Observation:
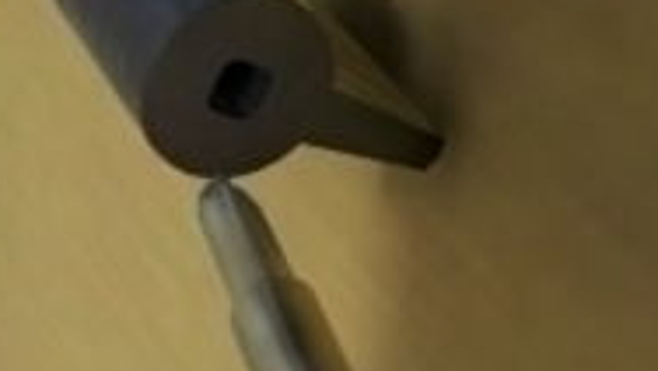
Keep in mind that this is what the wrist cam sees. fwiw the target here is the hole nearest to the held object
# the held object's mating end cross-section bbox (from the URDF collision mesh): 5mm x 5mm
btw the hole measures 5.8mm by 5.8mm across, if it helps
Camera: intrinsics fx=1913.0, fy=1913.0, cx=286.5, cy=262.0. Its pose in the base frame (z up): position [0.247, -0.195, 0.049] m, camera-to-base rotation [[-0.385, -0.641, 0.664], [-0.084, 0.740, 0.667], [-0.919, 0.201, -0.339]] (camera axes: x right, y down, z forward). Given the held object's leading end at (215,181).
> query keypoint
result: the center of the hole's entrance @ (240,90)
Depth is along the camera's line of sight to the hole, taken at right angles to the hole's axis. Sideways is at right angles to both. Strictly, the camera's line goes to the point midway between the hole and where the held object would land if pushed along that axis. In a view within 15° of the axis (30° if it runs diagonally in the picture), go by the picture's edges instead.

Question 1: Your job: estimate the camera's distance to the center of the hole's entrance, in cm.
18.3 cm
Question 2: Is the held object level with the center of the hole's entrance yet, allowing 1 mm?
no
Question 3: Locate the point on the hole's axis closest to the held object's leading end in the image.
(267,125)
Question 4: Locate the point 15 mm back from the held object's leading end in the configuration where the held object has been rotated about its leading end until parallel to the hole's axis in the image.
(277,270)
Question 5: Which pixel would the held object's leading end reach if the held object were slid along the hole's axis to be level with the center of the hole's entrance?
(189,144)
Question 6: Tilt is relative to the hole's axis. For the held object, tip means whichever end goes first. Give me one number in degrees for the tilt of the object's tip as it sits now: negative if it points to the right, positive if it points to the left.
-6°
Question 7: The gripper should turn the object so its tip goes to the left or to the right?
So the tip goes to the left.
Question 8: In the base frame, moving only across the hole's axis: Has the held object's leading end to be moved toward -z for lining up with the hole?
yes
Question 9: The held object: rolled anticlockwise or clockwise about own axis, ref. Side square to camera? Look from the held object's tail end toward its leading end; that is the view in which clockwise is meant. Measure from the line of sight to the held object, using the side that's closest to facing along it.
anticlockwise
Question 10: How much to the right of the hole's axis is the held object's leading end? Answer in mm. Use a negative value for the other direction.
-7
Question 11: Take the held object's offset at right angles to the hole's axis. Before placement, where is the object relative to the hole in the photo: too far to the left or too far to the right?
It's too far to the left.
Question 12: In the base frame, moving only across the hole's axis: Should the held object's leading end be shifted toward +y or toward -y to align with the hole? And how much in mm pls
5 mm -y
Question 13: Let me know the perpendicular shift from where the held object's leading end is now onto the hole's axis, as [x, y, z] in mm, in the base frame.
[0.6, -5.0, -5.1]
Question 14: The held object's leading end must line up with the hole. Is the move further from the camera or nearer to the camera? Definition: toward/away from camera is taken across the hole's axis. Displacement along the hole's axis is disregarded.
nearer
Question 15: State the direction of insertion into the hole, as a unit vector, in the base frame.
[0.99, 0.12, 0.00]
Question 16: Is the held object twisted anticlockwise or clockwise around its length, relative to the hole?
clockwise
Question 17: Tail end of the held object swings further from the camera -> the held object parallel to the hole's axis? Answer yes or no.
yes
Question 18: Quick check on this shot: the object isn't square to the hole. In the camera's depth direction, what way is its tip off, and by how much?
Away from the camera, 6°
